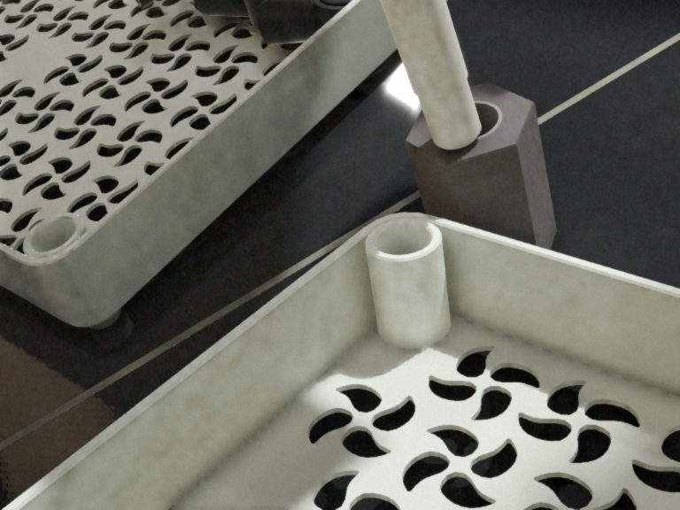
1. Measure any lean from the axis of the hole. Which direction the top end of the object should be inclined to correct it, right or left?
It should be inclined to the right.
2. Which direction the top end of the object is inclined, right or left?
It is inclined to the left.
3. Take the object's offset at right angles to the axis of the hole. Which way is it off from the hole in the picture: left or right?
Left
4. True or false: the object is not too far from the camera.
True
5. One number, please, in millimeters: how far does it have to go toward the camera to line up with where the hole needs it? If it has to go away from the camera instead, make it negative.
-6.1 mm
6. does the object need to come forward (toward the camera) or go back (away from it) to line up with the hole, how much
back, 6.1 mm
